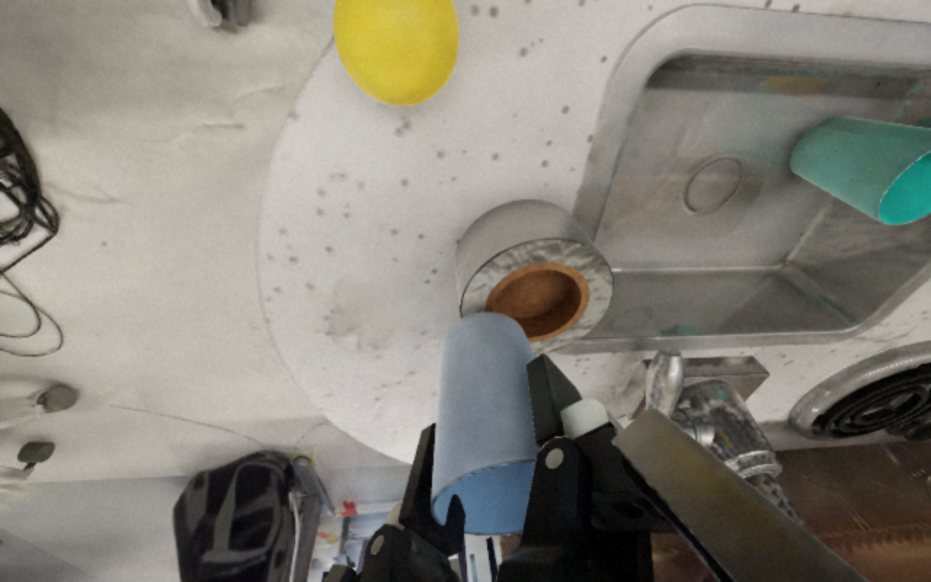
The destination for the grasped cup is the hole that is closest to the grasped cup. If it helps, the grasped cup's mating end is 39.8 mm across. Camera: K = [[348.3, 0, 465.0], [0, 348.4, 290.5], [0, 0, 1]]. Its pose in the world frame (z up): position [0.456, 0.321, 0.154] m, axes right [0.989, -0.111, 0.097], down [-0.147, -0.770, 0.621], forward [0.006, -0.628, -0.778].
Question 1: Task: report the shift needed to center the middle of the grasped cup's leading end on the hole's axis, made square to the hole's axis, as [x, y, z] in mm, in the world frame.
[27.1, 7.6, 0.0]
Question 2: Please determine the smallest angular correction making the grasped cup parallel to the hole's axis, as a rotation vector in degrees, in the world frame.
[2, 0, 0]
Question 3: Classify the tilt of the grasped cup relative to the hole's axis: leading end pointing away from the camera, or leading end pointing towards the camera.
Away
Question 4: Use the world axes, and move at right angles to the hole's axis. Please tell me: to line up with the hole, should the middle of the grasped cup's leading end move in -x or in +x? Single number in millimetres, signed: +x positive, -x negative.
27.1
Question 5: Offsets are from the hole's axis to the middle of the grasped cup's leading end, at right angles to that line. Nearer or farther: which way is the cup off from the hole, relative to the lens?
Farther
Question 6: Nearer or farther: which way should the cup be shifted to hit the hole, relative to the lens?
Nearer
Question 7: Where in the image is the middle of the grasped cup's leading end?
[483, 343]
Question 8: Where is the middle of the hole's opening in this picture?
[537, 306]
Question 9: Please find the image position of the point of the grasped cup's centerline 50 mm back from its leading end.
[502, 450]
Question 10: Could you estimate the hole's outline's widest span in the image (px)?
91 px
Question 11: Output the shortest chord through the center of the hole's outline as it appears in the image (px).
64 px
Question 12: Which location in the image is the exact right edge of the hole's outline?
[581, 294]
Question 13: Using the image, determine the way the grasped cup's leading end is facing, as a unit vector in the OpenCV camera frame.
[-0.09, -0.59, 0.80]
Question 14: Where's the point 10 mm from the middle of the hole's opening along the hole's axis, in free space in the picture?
[543, 321]
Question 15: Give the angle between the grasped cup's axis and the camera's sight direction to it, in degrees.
46 deg
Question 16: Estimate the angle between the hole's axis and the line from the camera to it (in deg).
44 deg
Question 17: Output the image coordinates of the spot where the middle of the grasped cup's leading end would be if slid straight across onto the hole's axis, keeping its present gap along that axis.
[543, 321]
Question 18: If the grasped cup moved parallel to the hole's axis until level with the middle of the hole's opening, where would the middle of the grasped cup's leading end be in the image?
[480, 326]
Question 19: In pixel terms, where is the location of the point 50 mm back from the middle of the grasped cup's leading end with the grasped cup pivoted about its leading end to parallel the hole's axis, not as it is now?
[503, 452]
